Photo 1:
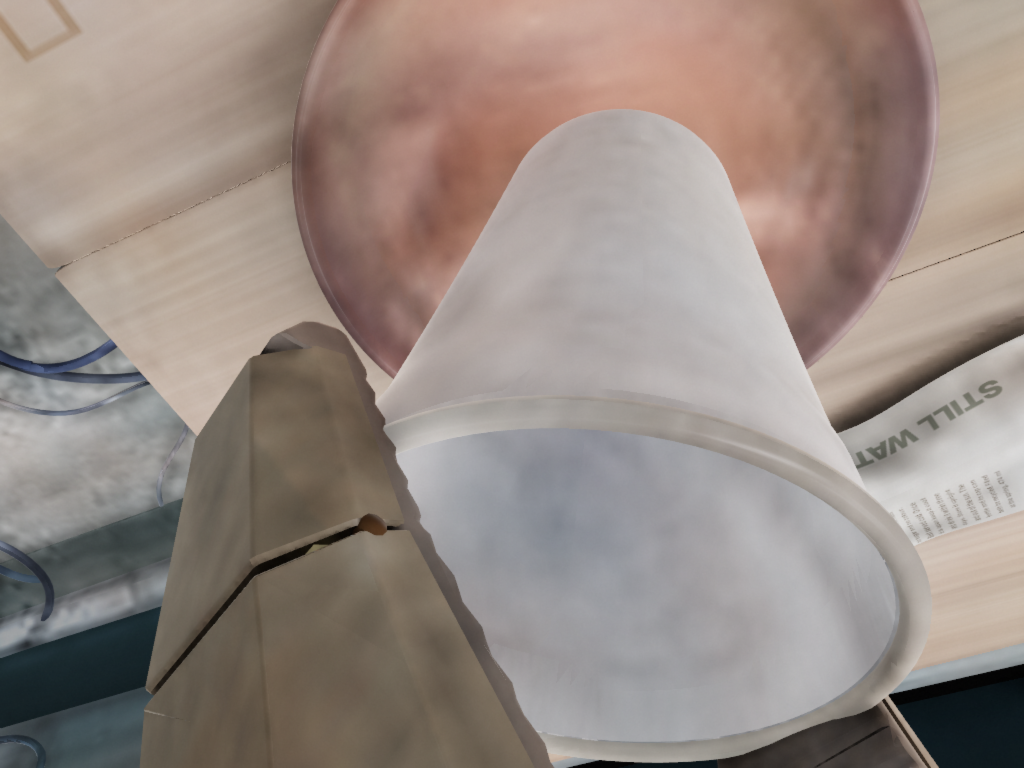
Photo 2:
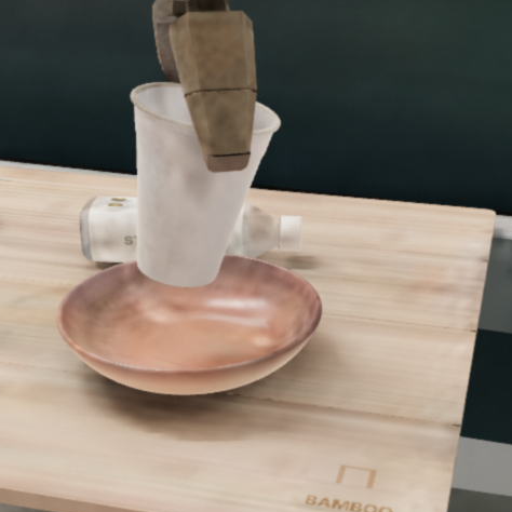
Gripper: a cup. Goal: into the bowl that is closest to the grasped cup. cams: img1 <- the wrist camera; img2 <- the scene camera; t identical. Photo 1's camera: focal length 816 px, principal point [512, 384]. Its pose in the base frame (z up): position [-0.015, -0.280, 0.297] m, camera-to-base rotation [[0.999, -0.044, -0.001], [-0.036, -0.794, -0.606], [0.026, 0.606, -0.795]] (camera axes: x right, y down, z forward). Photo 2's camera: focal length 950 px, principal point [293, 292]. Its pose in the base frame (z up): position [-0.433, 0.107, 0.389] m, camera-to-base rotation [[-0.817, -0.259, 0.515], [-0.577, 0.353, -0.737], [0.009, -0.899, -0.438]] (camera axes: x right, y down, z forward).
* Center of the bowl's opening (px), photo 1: [612, 210]
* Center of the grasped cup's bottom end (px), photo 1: [618, 211]
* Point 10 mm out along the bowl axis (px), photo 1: [616, 224]
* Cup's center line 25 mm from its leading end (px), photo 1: [614, 264]
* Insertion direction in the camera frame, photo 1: [-0.03, -0.61, 0.80]
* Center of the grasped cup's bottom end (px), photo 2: [177, 268]
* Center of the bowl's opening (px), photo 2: [190, 304]
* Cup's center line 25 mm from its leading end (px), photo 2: [182, 238]
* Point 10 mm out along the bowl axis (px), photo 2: [190, 292]
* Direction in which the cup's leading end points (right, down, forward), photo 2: [-0.21, 0.88, 0.43]
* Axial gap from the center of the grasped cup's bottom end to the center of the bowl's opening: 39 mm
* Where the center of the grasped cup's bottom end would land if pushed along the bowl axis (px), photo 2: [179, 314]
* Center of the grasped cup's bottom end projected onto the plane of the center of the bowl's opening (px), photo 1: [602, 157]
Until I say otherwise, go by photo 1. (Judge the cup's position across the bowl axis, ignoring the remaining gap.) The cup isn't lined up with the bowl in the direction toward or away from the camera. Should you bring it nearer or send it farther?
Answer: Farther
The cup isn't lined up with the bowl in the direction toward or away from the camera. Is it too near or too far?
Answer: Too near
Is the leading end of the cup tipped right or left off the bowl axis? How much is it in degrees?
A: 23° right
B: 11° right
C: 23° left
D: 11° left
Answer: B
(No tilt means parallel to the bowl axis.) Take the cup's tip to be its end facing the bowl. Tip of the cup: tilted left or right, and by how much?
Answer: Right by 11°
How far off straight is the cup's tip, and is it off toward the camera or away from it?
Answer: 4°, toward the camera
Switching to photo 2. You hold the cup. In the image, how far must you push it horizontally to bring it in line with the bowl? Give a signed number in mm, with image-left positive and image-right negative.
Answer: -9 mm
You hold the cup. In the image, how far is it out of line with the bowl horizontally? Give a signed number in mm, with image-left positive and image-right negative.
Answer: +9 mm
